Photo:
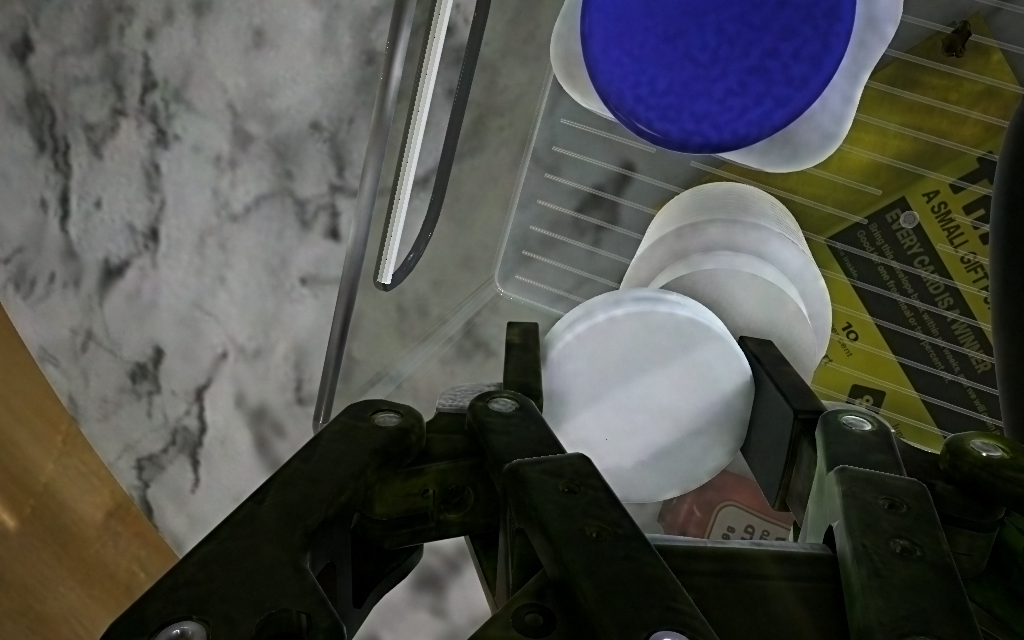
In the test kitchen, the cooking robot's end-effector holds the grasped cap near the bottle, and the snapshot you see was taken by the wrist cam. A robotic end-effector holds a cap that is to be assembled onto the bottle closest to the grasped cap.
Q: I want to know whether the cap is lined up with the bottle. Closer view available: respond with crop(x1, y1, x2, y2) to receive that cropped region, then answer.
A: crop(320, 0, 890, 570)
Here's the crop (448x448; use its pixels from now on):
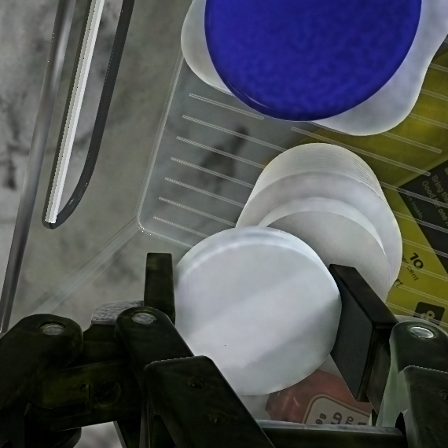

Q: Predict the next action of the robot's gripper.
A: Swing the cap's back end 15° left and 3° towards the camera, pivoting on its leading end. Move the cap 16.8 mm right and 6.7 mm towards the camera. Then guide it straight on.

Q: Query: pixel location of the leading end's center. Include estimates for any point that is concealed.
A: [247, 303]

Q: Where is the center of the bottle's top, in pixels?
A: [312, 280]

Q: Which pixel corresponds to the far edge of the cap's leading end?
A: [236, 373]

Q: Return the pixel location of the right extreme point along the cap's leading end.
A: [330, 307]

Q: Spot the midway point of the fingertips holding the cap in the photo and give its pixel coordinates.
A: [243, 286]

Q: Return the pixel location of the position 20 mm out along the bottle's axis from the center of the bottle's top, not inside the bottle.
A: [312, 308]

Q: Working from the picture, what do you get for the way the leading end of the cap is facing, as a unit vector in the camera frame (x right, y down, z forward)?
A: [0.00, -0.39, 0.92]

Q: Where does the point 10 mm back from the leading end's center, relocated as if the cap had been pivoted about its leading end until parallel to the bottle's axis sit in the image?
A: [243, 318]

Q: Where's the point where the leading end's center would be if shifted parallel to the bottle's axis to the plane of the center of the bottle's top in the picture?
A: [250, 292]
